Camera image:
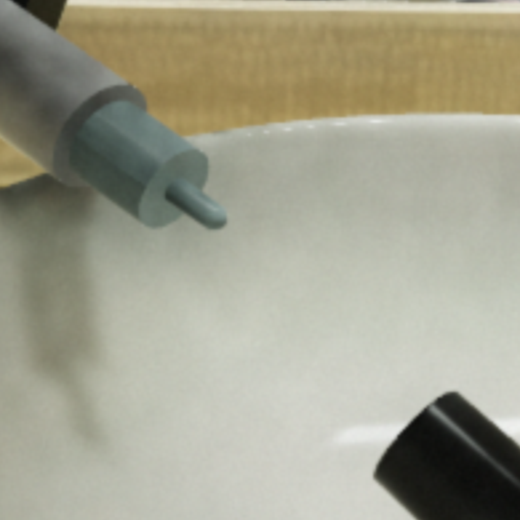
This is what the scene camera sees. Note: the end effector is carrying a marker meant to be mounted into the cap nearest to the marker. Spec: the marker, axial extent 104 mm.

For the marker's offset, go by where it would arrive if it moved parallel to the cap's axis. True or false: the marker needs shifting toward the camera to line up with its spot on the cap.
False
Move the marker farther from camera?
Yes
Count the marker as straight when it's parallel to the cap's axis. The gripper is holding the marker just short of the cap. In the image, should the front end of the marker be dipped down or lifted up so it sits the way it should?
down
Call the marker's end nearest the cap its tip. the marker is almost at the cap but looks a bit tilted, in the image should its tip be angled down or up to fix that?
its tip should be angled down.
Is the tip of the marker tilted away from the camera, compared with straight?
No
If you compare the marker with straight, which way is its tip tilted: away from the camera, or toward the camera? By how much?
Toward the camera, 5 degrees
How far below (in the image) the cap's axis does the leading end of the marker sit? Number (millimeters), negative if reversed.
-2.7
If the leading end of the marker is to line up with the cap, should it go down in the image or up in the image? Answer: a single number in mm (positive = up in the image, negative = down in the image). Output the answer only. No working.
-2.7
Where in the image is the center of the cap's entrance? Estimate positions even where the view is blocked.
[414, 433]
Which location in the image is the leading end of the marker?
[224, 224]
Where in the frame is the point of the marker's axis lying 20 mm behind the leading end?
[77, 119]
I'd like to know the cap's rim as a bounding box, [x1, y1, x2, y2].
[376, 394, 451, 472]
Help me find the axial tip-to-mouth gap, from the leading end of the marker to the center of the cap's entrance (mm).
27.8
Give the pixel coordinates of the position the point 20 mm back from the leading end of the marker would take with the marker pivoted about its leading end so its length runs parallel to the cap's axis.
[84, 97]
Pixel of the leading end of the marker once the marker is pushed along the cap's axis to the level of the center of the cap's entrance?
[425, 407]
